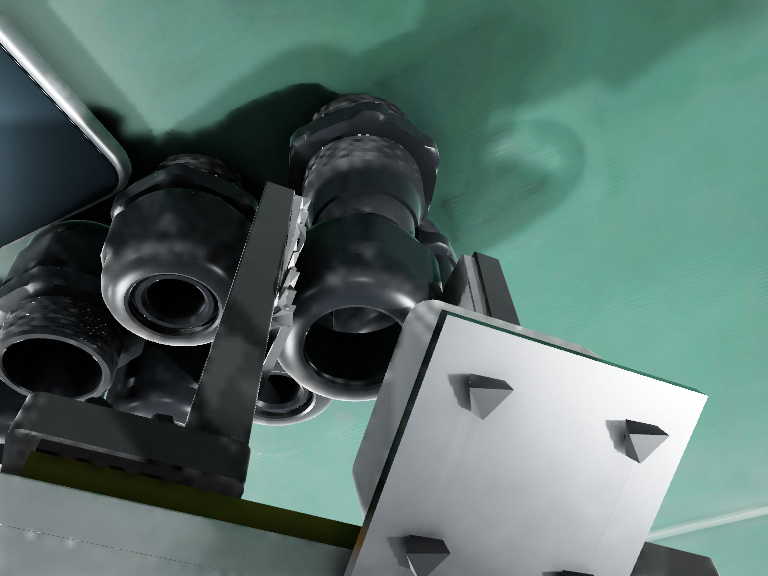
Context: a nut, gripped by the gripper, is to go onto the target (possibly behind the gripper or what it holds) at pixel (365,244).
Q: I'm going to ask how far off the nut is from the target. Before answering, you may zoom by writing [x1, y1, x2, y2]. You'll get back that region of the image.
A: [220, 170, 490, 440]
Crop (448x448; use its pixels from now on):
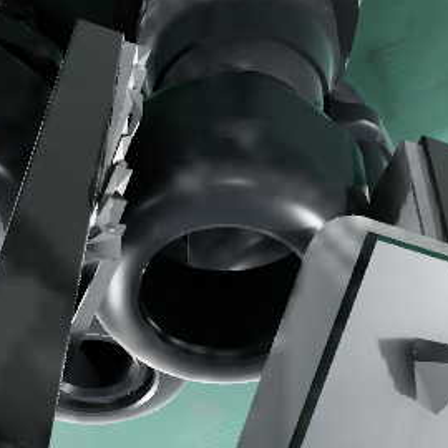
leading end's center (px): (226,182)
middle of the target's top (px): (242,124)
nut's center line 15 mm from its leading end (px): (225,244)
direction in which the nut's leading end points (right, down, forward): [-0.03, -0.58, 0.81]
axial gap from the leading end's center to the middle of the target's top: 5.2 mm
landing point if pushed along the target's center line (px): (225,159)
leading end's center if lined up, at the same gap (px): (243,147)

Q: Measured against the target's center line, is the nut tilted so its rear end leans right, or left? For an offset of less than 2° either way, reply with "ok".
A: ok

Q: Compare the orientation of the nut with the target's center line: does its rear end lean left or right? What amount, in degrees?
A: 1° left

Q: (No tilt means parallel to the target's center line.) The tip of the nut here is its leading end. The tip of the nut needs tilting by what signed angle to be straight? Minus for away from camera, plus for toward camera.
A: +9°

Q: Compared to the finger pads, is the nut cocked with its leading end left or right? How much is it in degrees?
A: 1° left

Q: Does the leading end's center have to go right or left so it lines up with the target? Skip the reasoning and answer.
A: right

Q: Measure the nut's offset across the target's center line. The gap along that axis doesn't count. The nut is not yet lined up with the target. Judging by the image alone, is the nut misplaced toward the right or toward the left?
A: Toward the left

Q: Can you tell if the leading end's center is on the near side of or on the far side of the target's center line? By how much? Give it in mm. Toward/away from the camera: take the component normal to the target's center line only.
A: 6.9 mm to the far side

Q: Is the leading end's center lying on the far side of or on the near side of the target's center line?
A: far side
